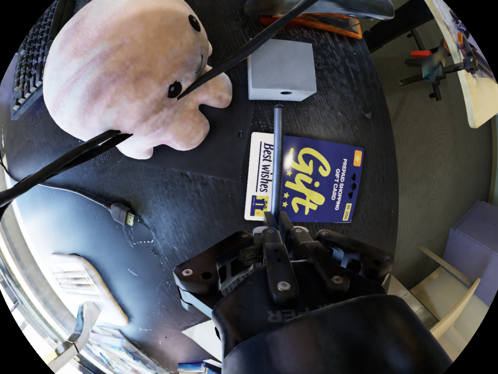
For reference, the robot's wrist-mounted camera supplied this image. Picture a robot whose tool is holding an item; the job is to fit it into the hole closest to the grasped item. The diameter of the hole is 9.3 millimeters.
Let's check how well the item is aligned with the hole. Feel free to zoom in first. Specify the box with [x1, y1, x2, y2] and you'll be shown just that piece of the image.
[220, 50, 320, 150]
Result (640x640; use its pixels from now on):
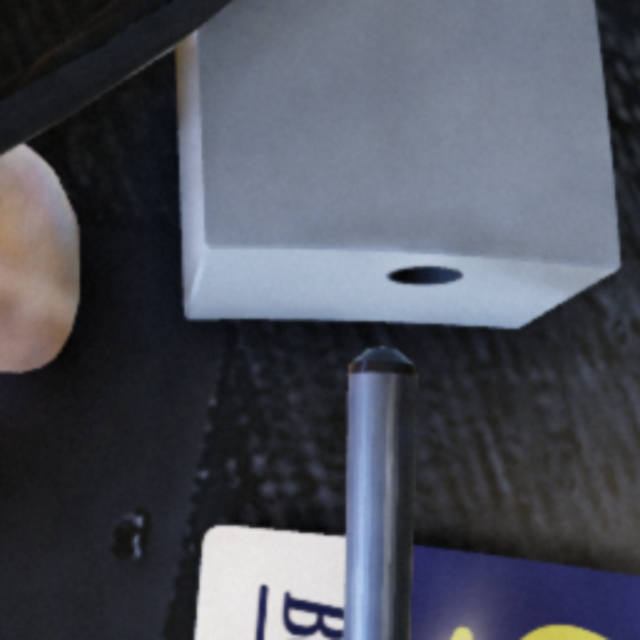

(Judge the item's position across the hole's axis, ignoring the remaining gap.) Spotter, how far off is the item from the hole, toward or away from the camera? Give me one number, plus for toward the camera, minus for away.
+15.3 mm

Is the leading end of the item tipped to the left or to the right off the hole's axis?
right
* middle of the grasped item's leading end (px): (382, 347)
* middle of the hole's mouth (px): (424, 276)
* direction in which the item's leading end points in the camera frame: [0.00, -0.95, -0.31]
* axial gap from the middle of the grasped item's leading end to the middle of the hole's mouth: 0.0132 m
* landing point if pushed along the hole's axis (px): (378, 246)
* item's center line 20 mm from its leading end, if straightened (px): (388, 506)
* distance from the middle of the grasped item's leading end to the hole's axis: 0.0164 m
